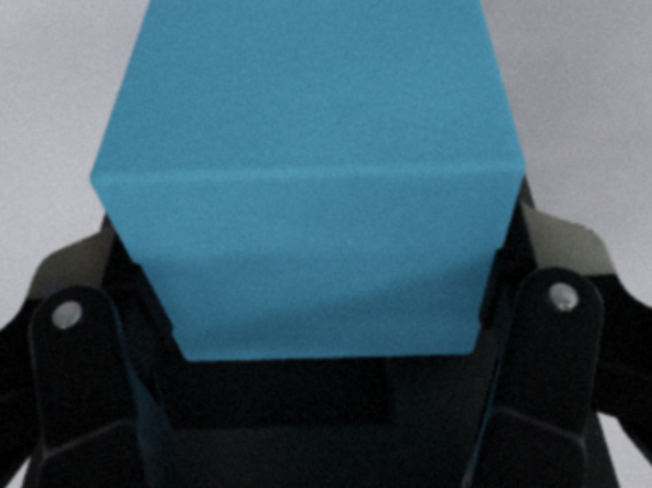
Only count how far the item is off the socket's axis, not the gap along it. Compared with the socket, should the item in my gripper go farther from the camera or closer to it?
It should go closer to the camera.
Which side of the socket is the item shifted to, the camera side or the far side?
The far side, 4.6 mm.
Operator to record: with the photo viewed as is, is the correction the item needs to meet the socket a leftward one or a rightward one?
Leftward
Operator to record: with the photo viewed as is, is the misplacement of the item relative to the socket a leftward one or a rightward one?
Rightward
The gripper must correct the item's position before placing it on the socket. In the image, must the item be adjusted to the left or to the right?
To the left
